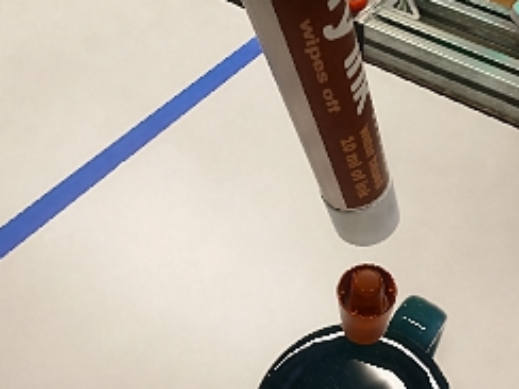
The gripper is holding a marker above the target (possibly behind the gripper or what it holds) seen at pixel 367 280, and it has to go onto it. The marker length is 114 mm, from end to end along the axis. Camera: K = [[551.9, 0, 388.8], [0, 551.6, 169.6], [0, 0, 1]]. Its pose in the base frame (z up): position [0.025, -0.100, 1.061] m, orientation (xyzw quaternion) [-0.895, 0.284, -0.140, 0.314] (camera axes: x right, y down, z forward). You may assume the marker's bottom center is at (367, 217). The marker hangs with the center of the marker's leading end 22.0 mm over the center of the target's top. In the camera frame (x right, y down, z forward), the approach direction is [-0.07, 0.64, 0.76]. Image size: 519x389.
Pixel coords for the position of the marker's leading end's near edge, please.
(364, 247)
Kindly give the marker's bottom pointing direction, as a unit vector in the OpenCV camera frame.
[0.15, 0.62, 0.77]
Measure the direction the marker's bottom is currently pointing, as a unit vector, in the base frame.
[0.19, -0.11, -0.98]
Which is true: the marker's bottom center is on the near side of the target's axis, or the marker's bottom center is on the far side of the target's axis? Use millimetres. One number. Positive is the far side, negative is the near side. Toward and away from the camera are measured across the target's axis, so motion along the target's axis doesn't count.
6.6
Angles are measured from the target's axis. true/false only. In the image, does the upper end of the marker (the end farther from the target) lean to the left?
true
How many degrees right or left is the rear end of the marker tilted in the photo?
13° left.
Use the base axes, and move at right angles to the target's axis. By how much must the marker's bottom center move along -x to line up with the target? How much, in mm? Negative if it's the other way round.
3.0
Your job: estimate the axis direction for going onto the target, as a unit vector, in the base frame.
[0.00, 0.00, -1.00]
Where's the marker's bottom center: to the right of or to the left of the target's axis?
Left
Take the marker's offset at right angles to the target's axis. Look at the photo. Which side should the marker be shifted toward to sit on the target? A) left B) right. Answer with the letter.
B
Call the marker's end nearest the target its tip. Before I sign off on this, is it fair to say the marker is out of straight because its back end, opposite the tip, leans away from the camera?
No
